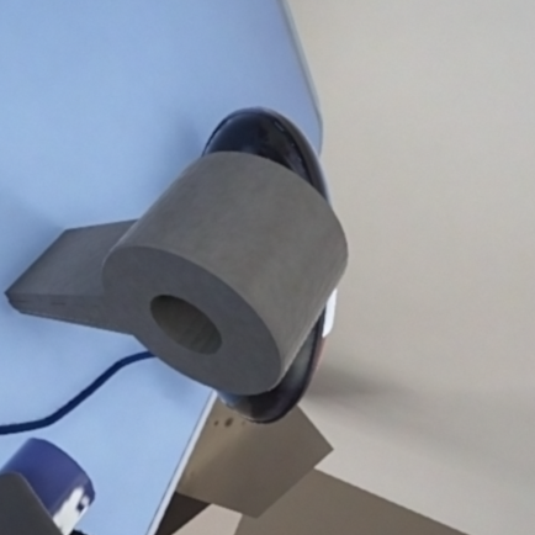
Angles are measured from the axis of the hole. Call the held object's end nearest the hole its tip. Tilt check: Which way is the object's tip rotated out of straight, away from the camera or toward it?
The tip is rotated 7.6° away from the camera.
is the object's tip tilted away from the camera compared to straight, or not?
yes
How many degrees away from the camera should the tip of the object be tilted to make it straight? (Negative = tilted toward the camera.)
-7.6°
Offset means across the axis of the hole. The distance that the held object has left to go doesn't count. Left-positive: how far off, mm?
2.2 mm
